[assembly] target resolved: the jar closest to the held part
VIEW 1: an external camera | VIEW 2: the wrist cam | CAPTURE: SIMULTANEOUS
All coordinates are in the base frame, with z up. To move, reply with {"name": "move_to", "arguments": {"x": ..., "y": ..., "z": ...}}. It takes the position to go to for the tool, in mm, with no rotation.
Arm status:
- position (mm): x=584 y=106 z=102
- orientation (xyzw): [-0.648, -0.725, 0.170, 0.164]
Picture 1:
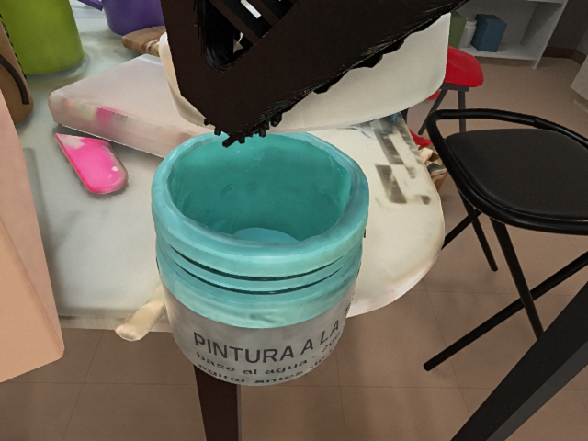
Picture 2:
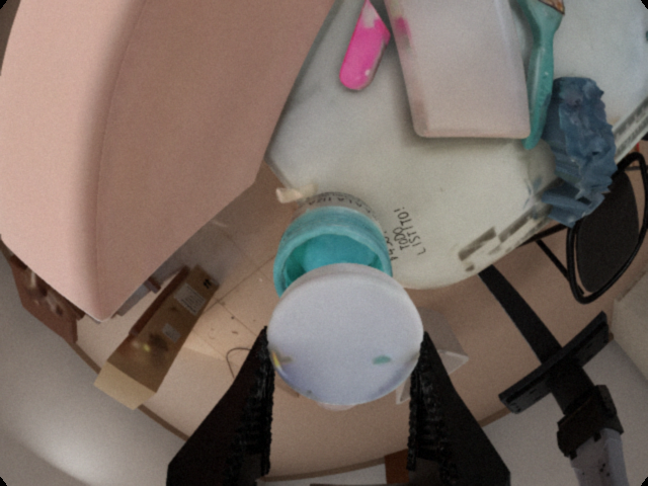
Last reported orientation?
[-0.648, -0.725, 0.170, 0.164]

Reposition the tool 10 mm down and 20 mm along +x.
{"name": "move_to", "arguments": {"x": 604, "y": 106, "z": 92}}
